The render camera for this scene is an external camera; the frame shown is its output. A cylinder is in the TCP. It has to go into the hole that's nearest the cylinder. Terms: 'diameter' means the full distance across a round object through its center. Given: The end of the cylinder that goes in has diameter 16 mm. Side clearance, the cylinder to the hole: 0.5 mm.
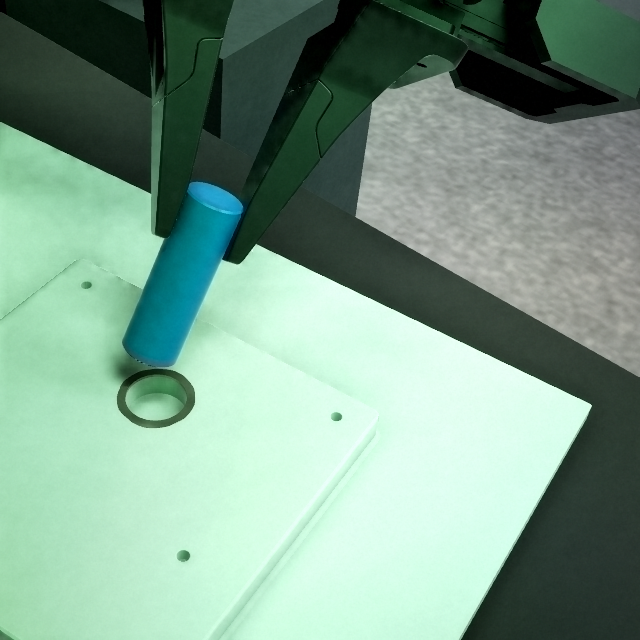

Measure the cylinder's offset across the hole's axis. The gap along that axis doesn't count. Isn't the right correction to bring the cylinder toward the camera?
Yes
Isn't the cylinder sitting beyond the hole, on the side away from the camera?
Yes
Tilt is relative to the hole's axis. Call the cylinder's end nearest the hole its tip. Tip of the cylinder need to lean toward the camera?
No
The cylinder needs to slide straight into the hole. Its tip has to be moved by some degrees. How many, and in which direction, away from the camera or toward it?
14.7 degrees, away from the camera.
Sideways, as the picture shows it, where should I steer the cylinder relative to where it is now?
Further right
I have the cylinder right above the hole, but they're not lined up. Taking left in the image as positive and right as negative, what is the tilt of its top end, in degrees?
-21.4°
